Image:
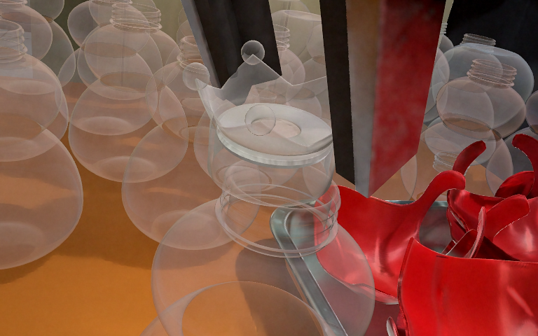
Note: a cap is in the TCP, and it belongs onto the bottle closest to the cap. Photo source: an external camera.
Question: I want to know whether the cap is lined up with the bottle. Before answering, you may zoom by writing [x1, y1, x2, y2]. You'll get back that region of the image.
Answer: [150, 30, 450, 330]
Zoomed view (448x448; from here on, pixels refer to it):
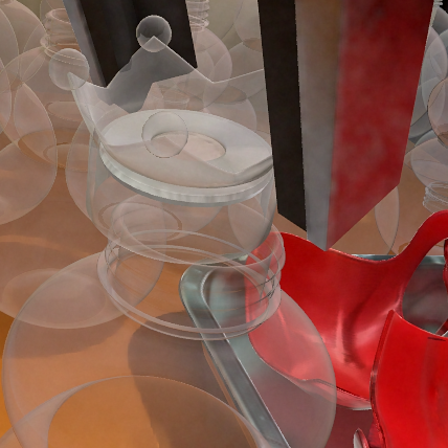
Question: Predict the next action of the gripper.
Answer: Tilt the cap's back end 8° away from the viewer, pivoting on its leading end. Shift the cap 4.6 mm to the right and 1.2 mm away from the viewer. Then push it straight on.
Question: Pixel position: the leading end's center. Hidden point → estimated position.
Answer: (179, 207)
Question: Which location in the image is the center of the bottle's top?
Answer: (198, 224)
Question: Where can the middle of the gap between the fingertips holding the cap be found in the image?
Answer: (234, 138)
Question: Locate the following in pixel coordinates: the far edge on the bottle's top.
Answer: (204, 190)
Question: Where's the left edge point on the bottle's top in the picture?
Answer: (112, 207)
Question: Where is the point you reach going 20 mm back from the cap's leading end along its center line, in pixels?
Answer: (191, 121)
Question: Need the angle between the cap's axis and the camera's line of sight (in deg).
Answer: 57
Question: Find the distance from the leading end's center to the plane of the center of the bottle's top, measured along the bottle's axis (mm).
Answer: 3.6
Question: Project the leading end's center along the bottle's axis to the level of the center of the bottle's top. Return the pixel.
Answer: (176, 222)
